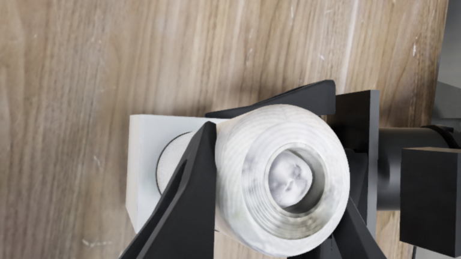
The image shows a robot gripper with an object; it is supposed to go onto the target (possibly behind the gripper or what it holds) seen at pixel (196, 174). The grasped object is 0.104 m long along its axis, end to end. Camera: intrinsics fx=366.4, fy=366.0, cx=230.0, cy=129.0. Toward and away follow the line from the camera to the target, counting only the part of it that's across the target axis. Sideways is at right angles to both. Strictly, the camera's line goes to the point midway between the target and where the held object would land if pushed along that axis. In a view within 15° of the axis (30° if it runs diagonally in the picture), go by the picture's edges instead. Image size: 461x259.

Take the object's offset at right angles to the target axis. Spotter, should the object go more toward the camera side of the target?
No
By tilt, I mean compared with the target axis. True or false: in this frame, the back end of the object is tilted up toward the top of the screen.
True
